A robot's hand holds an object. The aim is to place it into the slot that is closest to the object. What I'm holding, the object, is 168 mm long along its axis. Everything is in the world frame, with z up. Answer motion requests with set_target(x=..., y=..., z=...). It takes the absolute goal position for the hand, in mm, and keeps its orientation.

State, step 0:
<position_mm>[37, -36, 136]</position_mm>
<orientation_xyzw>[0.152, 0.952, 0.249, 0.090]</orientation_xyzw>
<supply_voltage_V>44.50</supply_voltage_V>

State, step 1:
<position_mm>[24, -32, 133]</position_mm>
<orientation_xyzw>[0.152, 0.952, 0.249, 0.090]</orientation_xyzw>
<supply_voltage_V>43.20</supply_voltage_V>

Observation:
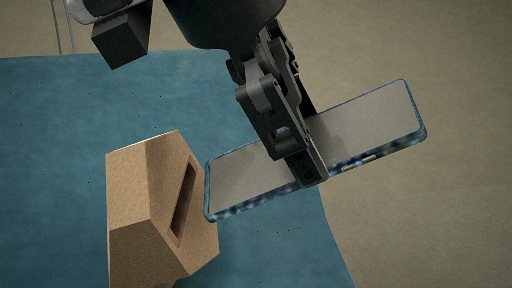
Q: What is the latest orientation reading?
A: [0.152, 0.952, 0.249, 0.090]

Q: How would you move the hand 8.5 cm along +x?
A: set_target(x=109, y=-32, z=133)

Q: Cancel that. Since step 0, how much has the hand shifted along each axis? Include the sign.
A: [-13, 4, -3]
